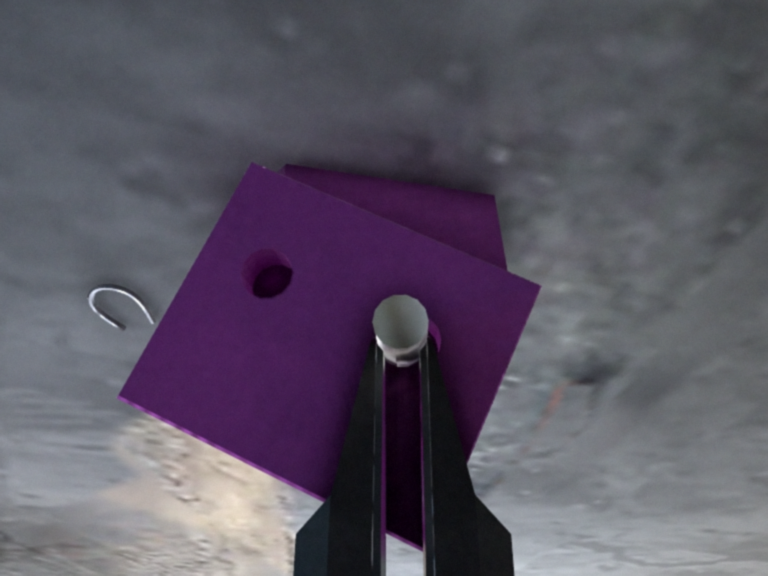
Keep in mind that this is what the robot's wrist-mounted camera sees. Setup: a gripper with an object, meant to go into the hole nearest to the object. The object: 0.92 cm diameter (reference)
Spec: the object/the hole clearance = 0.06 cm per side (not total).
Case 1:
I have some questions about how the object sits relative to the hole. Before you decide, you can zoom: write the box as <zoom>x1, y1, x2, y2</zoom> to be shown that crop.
<zoom>330, 290, 460, 420</zoom>
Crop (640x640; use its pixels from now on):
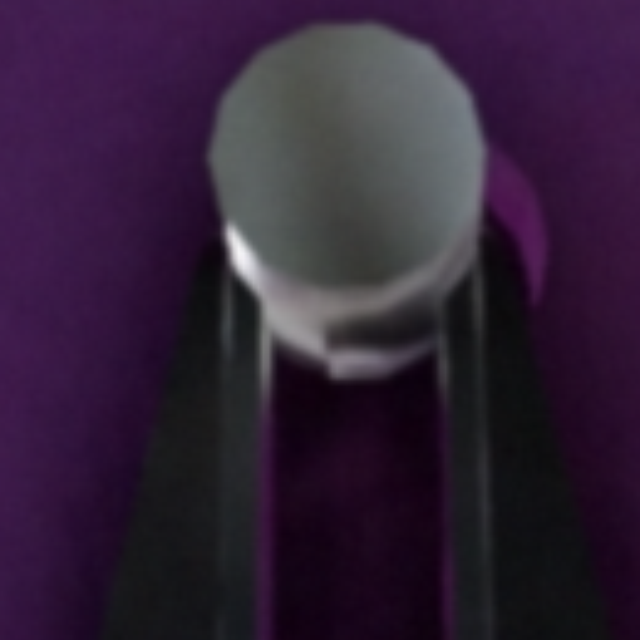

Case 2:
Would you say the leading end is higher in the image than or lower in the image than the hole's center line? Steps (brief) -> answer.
Leading end at (355, 260), hole at (414, 245)
Gap along the axis ≈ 1.6 mm
Pushed straight in, it lands at (355, 268)
Its miss has a component of 22.2 px down in the image
Scale that way ≈ 25.51 px/mm
Offset = 22.2 / 25.51 = 0.9 mm
Answer: lower

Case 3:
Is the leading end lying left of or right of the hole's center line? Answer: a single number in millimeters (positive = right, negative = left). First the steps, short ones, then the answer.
Leading end at (355, 260), hole at (414, 245)
Gap along the axis ≈ 1.6 mm
Pushed straight in, it lands at (355, 268)
Its miss has a component of 58.7 px left
Scale that way ≈ 25.9 px/mm
Offset = 58.7 / 25.9 = 2.3 mm
Answer: -2.3

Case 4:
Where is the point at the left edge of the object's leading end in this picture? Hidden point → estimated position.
(235, 261)

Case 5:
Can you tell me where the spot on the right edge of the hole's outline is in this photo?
(548, 245)

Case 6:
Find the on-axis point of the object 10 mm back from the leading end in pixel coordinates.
(350, 204)

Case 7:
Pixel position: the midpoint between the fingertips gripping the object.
(353, 209)

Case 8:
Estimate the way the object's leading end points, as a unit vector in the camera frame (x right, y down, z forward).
[0.04, 0.28, 0.96]

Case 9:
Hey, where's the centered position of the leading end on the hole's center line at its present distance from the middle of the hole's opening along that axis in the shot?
(414, 237)

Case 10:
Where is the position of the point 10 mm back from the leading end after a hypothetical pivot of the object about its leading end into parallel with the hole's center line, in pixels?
(356, 206)
